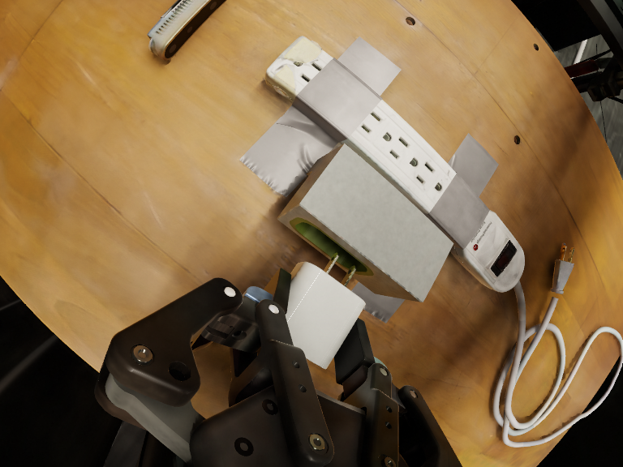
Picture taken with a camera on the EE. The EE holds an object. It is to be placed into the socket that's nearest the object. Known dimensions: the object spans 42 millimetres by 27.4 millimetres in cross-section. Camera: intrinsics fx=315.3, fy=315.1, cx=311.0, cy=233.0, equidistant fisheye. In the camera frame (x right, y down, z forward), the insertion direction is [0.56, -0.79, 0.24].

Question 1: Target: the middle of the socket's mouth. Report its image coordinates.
(330, 248)
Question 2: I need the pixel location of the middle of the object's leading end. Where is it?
(346, 259)
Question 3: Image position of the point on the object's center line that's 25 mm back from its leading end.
(323, 297)
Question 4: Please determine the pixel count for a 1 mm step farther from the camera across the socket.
0.4
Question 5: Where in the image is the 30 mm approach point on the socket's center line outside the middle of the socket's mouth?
(300, 292)
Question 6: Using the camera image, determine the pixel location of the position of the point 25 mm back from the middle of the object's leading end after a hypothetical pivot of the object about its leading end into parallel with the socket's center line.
(321, 296)
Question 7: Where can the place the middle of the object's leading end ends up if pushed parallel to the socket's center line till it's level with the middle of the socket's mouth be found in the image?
(347, 258)
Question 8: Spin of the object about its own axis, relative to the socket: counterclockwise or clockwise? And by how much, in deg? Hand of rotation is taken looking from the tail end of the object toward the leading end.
0.7 deg counterclockwise
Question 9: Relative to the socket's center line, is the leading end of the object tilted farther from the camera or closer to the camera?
Farther
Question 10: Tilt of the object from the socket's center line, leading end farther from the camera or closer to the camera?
Farther
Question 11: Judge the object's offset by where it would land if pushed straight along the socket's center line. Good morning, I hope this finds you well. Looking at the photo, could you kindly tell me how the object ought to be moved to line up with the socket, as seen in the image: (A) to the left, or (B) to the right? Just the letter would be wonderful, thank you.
A
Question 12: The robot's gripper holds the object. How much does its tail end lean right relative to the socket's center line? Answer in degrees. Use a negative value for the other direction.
+1.4
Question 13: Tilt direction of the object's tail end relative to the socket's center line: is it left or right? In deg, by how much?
1.4 deg right
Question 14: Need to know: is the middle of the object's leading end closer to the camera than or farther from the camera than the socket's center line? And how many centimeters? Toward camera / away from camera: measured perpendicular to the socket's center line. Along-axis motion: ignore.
Hard to tell from this view: somewhere between 0.70 cm closer and 0.40 cm farther. I'd look again from closer, or from another side.
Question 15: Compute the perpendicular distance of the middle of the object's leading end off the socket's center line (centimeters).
1.12
